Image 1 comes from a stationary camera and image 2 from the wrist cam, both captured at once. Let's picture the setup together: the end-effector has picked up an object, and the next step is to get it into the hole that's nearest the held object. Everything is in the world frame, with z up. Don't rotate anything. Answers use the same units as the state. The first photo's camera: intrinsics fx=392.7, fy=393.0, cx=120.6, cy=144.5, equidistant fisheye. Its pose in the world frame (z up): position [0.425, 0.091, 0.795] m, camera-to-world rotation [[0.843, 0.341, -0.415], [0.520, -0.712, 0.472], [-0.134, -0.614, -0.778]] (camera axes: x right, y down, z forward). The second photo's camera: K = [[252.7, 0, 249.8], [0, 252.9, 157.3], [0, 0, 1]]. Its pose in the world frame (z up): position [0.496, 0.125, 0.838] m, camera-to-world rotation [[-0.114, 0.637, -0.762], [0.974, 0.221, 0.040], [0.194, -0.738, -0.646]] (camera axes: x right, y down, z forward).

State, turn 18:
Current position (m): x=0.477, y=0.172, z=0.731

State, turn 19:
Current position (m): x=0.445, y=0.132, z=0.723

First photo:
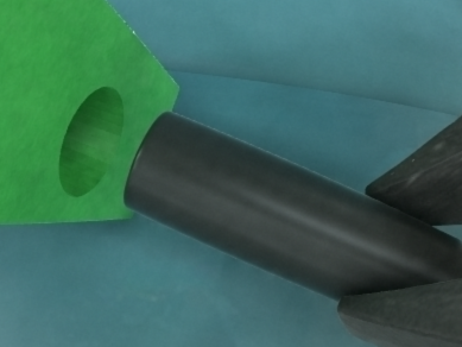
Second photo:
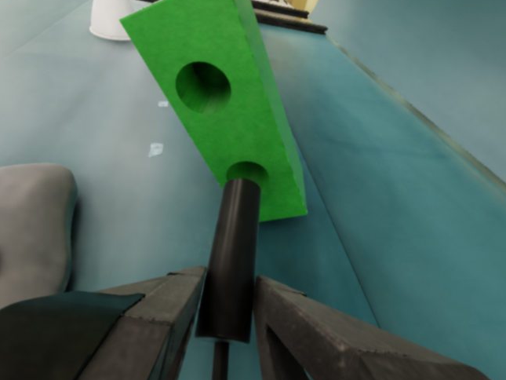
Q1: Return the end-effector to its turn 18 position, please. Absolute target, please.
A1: x=0.477, y=0.172, z=0.731

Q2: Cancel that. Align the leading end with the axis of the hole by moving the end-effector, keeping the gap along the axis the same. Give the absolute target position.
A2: x=0.445, y=0.135, z=0.717
